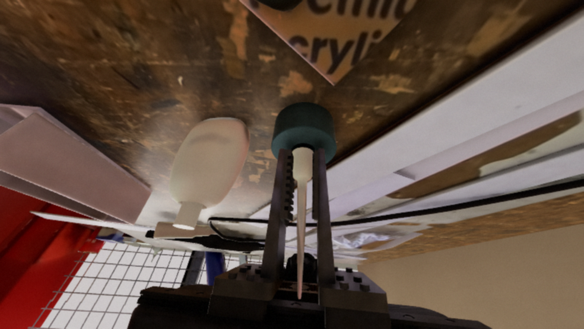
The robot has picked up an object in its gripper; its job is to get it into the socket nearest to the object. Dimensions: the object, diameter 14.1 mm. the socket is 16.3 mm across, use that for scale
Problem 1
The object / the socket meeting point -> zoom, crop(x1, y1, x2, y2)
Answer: crop(220, 100, 360, 240)
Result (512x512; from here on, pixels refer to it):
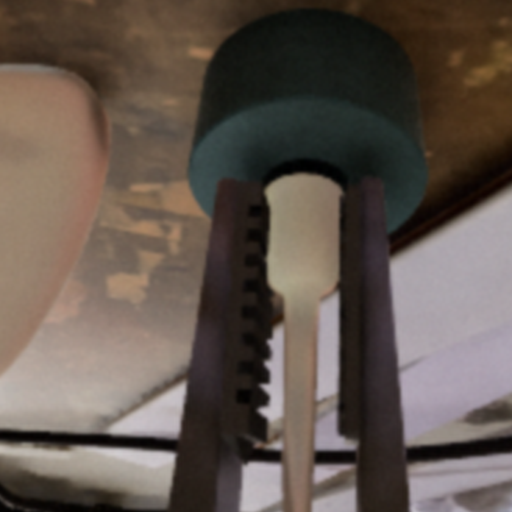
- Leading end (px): [303, 195]
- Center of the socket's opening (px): [305, 188]
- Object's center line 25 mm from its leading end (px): [300, 324]
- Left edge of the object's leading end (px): [264, 194]
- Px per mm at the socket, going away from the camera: 3.5
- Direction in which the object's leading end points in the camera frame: [0.05, -0.88, 0.47]
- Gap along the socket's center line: 2 mm
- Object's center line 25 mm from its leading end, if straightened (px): [299, 316]
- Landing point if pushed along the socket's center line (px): [304, 187]
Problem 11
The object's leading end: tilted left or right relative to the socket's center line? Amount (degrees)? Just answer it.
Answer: 1° left
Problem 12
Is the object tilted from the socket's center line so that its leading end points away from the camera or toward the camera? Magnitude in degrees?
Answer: 7° toward
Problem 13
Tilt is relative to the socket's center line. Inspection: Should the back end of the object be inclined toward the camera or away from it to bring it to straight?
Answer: The back end should be inclined 7° toward the camera.
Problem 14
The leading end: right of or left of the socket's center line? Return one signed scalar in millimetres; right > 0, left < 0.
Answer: 0
